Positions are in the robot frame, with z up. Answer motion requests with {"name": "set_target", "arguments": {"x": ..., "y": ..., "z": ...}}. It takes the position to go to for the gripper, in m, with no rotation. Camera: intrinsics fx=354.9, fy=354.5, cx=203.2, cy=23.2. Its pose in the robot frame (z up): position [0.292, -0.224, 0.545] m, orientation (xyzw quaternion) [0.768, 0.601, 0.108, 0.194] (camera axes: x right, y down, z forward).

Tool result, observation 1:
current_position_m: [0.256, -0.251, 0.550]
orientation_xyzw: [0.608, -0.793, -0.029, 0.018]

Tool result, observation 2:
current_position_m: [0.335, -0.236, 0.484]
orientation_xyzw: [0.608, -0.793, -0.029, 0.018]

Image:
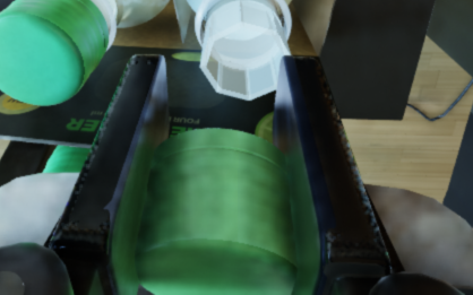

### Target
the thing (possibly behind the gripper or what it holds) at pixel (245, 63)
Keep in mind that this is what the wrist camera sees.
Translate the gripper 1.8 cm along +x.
{"name": "set_target", "arguments": {"x": 0.353, "y": -0.236, "z": 0.484}}
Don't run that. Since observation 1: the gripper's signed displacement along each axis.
[0.079, 0.015, -0.066]
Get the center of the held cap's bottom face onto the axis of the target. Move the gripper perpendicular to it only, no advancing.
{"name": "set_target", "arguments": {"x": 0.327, "y": -0.228, "z": 0.484}}
